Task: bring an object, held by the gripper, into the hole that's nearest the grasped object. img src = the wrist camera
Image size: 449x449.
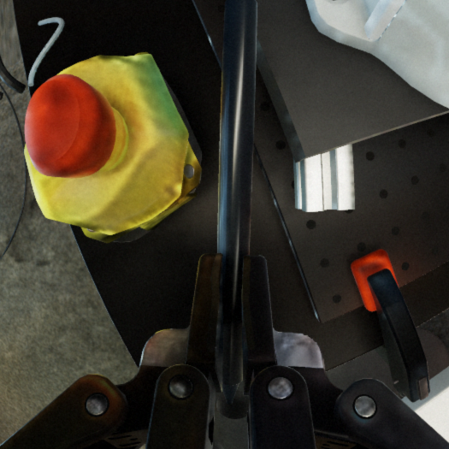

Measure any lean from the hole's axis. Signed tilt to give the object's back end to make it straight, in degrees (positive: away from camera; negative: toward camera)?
-10°
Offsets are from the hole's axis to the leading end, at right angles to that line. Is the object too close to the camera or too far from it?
Too close
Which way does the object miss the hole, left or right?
left
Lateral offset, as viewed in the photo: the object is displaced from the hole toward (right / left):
Left
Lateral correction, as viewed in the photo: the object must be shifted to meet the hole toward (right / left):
Right
